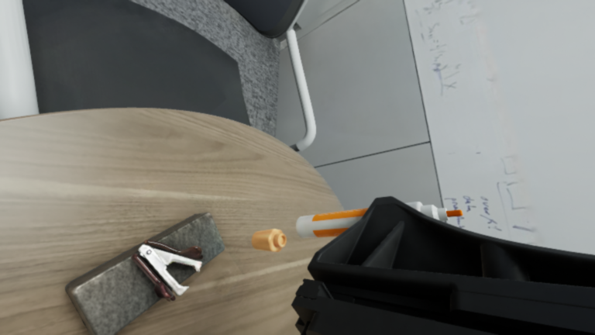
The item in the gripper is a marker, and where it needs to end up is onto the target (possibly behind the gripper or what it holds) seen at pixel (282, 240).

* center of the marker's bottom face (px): [302, 227]
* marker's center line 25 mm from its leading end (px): [327, 224]
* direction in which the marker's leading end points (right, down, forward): [-0.76, 0.23, 0.61]
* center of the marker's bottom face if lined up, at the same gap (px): [294, 240]
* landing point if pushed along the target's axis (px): [291, 227]
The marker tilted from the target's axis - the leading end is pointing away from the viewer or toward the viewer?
away
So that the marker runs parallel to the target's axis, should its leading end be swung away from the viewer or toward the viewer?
toward
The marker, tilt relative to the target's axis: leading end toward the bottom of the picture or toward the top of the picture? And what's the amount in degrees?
down, 2 degrees
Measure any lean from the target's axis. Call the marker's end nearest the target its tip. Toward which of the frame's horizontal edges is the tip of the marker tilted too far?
Toward the bottom edge
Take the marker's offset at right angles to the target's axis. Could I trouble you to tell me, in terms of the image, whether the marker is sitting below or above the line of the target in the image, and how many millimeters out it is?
Above, 10 mm
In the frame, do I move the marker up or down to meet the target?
down
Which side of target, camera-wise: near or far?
Far.
